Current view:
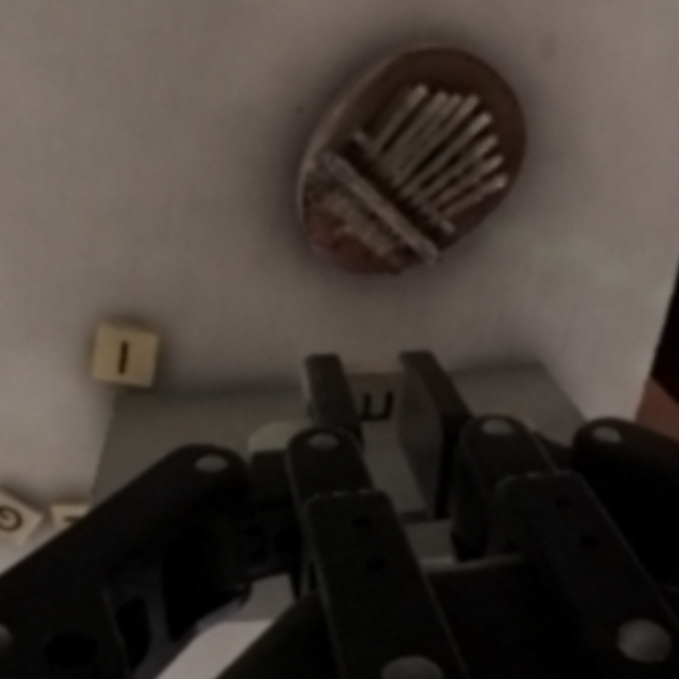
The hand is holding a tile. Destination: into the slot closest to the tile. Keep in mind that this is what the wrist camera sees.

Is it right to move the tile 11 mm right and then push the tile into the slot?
No. Tilt the tile's rear end 4° left and 8° farther from the camera, pivoting on its leading end. Then make that move, and slide it straight in.

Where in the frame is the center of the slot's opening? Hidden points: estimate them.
(406, 518)

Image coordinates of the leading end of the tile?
(361, 434)

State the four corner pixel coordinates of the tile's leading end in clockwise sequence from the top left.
(319, 429), (400, 425), (404, 438), (321, 443)

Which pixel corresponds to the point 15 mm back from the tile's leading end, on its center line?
(366, 383)

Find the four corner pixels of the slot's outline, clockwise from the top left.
(365, 515), (443, 506), (448, 519), (368, 529)

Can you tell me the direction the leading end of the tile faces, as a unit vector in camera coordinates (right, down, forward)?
[0.02, 0.90, 0.44]

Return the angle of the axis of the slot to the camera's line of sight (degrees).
52°

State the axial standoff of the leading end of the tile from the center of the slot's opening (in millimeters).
24 mm

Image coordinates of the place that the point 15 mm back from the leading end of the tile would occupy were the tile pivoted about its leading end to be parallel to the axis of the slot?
(362, 377)

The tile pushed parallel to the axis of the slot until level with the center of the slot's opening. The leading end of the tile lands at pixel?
(360, 517)
